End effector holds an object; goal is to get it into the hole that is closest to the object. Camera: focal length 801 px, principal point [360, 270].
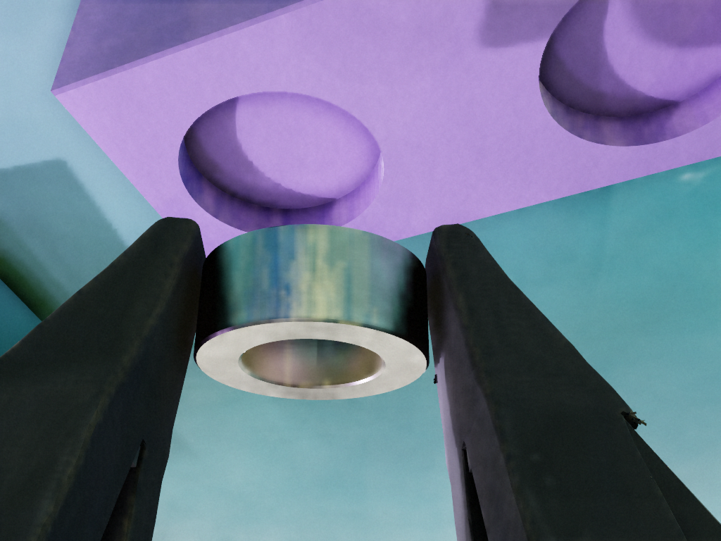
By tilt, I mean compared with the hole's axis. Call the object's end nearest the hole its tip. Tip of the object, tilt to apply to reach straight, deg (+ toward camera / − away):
-12°
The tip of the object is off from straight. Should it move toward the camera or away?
away
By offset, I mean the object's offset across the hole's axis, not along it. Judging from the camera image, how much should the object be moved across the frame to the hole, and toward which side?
4.7 mm toward the left
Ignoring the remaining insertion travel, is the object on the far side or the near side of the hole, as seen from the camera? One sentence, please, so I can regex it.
It is on the near side.
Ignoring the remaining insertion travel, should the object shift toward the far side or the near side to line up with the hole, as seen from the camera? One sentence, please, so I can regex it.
It should shift toward the far side.
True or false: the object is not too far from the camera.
True
